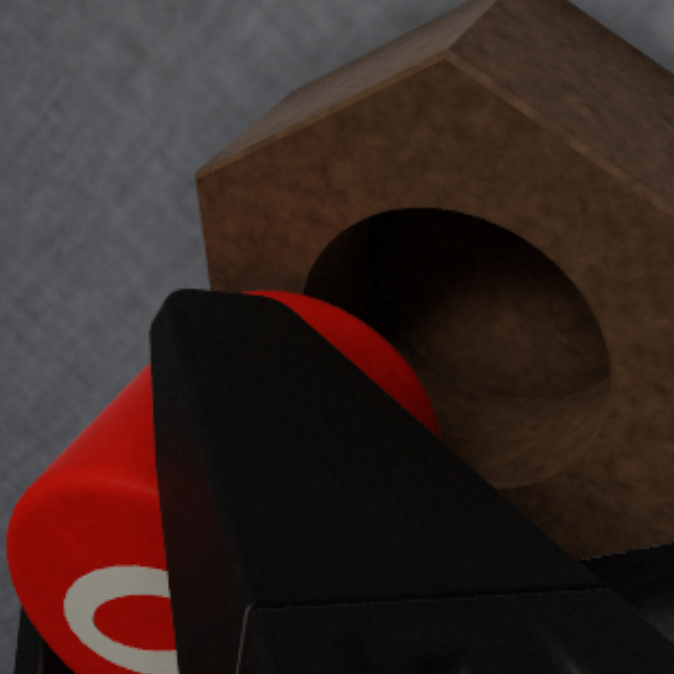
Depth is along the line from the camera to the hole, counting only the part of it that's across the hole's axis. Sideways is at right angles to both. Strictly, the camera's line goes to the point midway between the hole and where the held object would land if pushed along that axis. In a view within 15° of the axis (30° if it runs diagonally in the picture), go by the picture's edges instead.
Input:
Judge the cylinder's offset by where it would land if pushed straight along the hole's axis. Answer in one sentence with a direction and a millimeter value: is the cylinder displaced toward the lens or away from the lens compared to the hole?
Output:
It is displaced 13.9 mm away from the lens.
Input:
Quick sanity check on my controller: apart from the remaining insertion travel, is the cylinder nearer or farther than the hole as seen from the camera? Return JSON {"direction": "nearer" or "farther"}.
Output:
{"direction": "farther"}
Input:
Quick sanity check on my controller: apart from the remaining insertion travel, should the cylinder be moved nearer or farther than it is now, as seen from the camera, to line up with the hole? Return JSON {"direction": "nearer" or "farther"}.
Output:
{"direction": "nearer"}
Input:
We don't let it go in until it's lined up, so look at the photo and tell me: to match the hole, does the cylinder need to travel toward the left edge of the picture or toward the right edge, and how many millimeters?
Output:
Toward the right edge, 7.5 mm
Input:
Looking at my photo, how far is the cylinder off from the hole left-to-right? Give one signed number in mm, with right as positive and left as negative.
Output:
-7.5 mm
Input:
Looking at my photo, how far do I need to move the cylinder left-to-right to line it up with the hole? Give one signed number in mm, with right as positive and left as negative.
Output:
+7.5 mm
